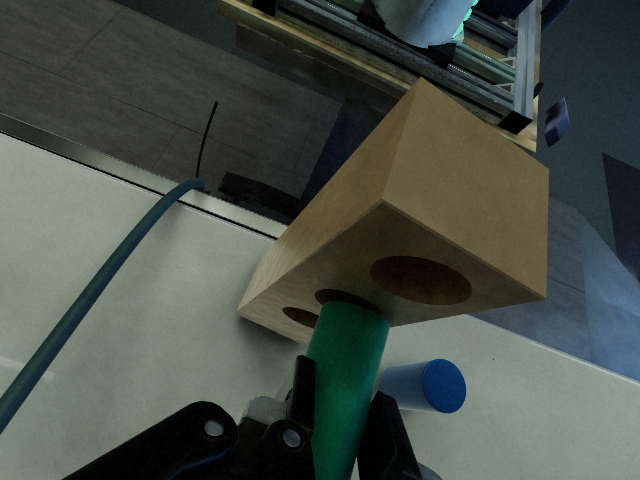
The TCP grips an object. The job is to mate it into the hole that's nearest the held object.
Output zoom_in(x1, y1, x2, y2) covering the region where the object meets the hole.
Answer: zoom_in(250, 250, 470, 470)
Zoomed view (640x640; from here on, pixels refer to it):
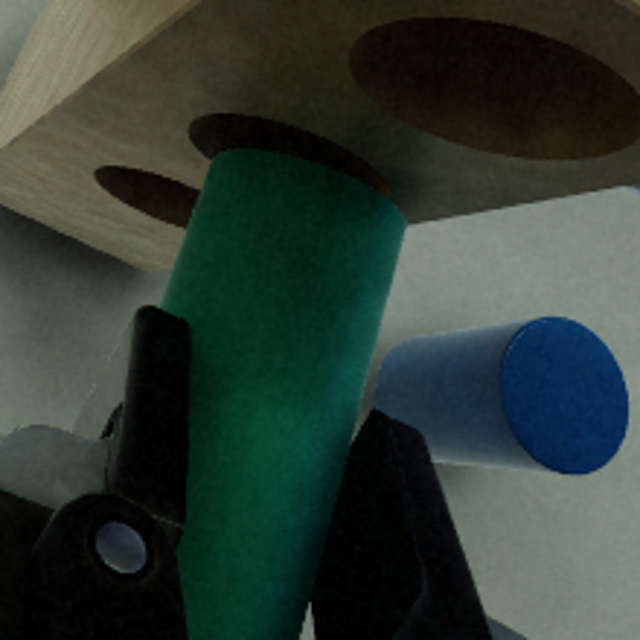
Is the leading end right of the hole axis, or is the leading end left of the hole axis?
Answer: right
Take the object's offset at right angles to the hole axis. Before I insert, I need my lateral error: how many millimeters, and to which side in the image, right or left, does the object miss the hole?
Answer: 4.2 mm, right
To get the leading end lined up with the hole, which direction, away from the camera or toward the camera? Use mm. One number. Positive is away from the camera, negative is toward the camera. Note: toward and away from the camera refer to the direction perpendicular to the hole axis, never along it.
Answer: -1.7
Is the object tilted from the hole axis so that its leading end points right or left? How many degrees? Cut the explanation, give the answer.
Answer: 0 degrees
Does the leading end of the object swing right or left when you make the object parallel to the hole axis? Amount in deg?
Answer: 0 degrees
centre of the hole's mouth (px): (286, 163)
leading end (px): (307, 193)
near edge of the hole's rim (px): (296, 126)
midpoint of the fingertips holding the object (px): (239, 423)
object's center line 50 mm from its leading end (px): (190, 567)
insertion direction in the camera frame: [0.33, -0.82, 0.47]
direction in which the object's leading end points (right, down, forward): [0.34, -0.82, 0.46]
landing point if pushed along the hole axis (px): (312, 176)
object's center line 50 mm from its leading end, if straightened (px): (193, 569)
